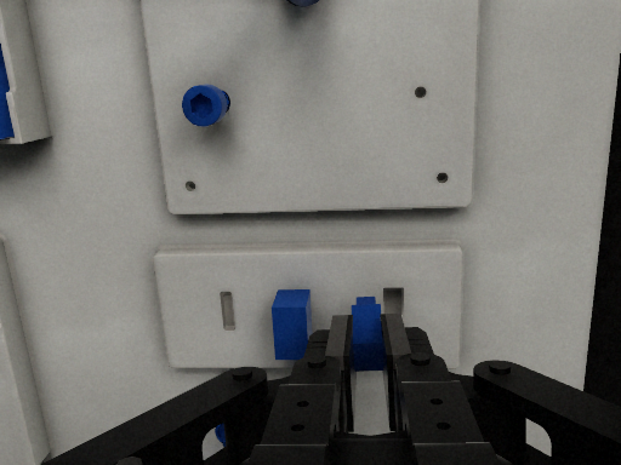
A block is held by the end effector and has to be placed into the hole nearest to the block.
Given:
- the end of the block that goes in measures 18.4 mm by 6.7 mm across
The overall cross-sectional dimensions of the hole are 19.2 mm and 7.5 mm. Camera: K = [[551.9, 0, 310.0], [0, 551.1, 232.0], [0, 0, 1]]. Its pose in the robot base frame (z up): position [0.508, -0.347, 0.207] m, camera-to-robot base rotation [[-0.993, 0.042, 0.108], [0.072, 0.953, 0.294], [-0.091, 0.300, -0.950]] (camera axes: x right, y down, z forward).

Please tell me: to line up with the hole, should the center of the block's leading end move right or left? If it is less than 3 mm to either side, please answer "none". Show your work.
Leading end at (367, 320), hole at (394, 311)
Gap along the axis ≈ 13.7 mm
Pushed straight in, it lands at (366, 304)
Its miss has a component of 26.7 px left
Scale that way ≈ 2.66 px/mm
Offset = 26.7 / 2.66 = 10.0 mm
So: right
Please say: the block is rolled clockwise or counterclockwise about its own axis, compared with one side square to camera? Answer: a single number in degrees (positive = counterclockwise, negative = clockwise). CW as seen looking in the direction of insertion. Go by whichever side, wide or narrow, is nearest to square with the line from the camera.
1
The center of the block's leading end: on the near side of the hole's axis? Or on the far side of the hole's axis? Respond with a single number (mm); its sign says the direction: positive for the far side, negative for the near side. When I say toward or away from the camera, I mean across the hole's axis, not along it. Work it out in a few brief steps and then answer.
Leading end at (367, 320), hole at (394, 311)
Gap along the axis ≈ 13.7 mm
Pushed straight in, it lands at (366, 304)
Its miss has a component of 8.6 px to the near side
Scale that way ≈ 2.41 px/mm
Offset = 8.6 / 2.41 = 3.6 mm
So: -3.6
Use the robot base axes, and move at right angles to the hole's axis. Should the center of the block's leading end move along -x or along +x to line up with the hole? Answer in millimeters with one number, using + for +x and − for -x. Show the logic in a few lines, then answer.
Move right ≈ 10.1 mm, along [-1.00, -0.03, 0.00]
Move to the far side ≈ 3.6 mm, along [-0.03, 1.00, 0.00]
x: 10.1 × -1.0 + 3.6 × -0.03 = -10.2 mm
So: -10.2
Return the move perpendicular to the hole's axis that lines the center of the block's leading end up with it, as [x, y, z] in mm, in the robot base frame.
[-10.1, 3.3, 0.0]
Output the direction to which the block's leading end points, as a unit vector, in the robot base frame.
[0.01, 0.01, -1.00]
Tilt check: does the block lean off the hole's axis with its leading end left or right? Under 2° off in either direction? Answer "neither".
neither
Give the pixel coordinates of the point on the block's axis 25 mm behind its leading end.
(368, 356)
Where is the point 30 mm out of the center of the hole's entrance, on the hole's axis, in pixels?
(398, 351)
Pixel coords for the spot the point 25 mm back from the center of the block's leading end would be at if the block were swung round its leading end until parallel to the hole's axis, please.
(367, 356)
